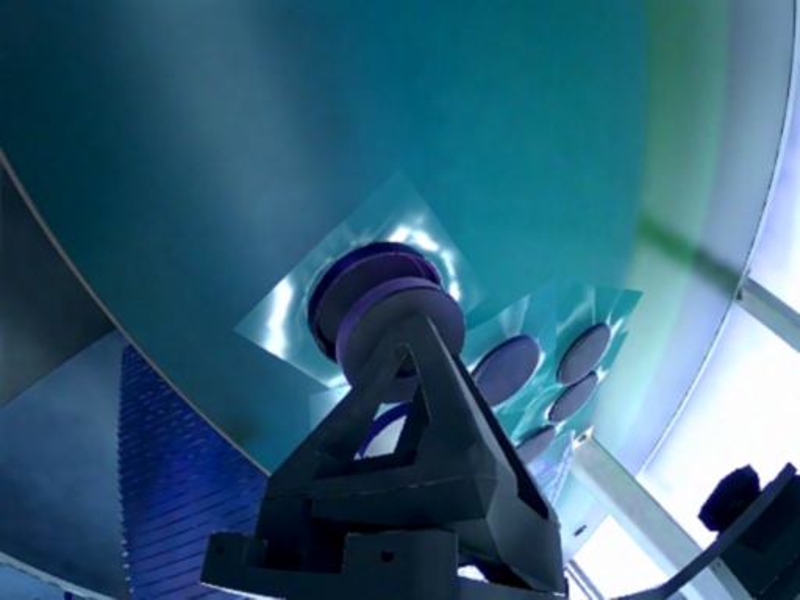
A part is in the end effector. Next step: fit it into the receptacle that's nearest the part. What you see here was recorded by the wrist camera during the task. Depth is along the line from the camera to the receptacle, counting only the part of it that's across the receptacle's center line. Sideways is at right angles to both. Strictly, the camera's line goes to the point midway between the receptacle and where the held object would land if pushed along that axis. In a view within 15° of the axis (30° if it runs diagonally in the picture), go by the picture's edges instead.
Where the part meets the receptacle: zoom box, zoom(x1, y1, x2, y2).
zoom(240, 180, 490, 430)
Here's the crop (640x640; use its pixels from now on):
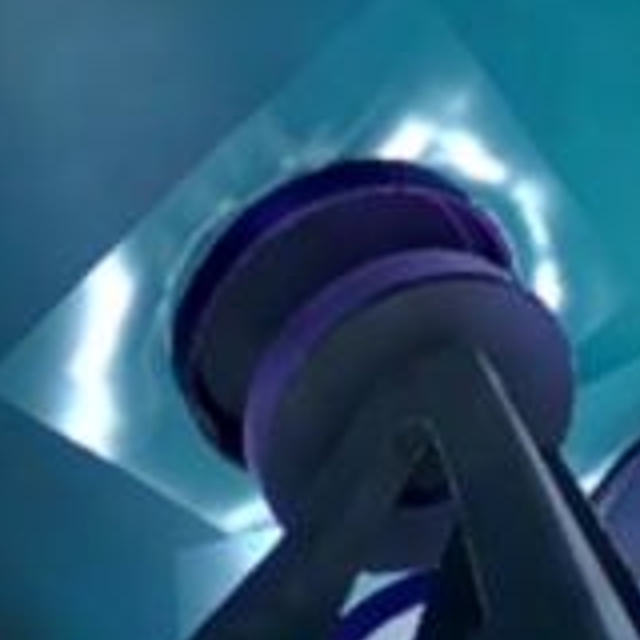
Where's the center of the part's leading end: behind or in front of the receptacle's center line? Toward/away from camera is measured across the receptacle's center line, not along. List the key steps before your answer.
Leading end at (400, 401), receptacle at (361, 345)
Gap along the axis ≈ 11.3 mm
Pushed straight in, it lands at (371, 362)
Its miss has a component of 19.5 px away from the viewer
Scale that way ≈ 4.16 px/mm
Offset = 19.5 / 4.16 = 4.7 mm
Final answer: behind
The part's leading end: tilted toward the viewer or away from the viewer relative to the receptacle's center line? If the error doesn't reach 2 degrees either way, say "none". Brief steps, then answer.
If it were straight, the part would be seen about 48° from end-on
It's seen about 38° from end-on
Its back end leans 48 - 38 = 10° toward the viewer, so its leading end points away from the viewer
Final answer: away
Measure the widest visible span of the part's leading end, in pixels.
325
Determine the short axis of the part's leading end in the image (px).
255
